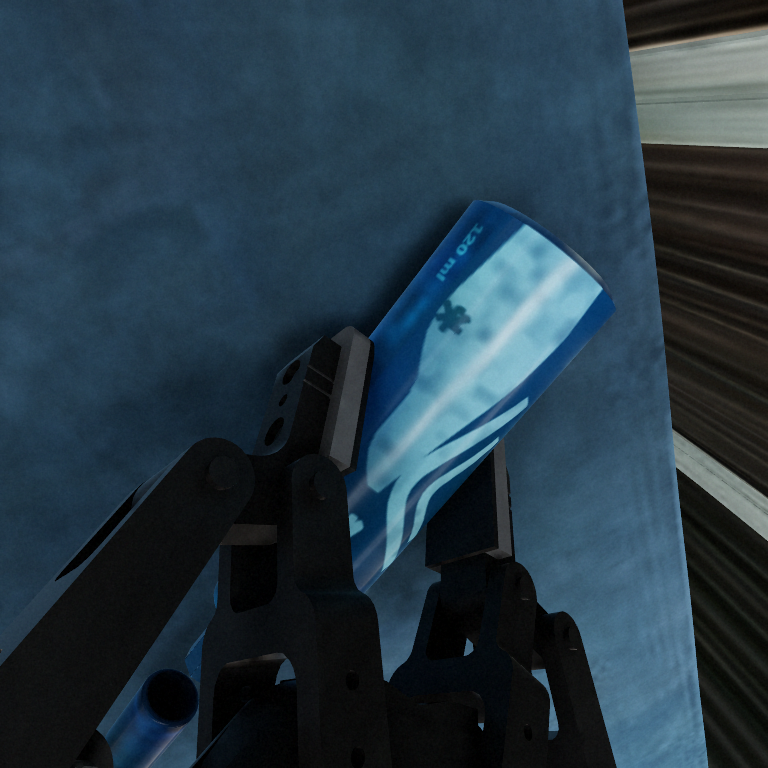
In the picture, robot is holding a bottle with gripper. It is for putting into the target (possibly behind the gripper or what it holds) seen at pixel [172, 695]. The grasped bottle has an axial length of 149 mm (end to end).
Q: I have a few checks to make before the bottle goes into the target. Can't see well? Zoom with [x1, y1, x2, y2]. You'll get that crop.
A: [100, 640, 220, 760]
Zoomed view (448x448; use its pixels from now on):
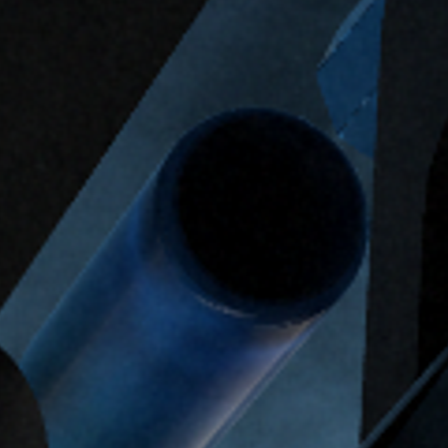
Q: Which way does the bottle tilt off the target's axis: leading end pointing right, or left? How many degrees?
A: Left, 1°
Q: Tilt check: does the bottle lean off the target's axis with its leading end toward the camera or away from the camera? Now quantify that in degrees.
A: 0°
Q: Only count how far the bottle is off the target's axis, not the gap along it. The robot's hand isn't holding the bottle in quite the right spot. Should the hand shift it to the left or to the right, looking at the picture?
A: It should shift it to the left.
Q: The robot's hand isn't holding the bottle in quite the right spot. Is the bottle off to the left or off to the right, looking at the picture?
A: It's off to the right.
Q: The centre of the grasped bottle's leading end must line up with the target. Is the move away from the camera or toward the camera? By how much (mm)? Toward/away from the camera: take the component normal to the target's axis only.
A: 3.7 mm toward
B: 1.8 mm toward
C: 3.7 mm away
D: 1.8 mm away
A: B
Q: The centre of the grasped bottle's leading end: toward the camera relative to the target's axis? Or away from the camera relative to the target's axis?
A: Away
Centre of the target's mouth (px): (270, 205)
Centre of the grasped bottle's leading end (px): (396, 91)
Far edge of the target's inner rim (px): (322, 140)
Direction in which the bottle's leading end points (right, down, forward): [-0.61, 0.77, 0.20]
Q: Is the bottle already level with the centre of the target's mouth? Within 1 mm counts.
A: No
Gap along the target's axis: 14.0 mm
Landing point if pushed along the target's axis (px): (303, 207)
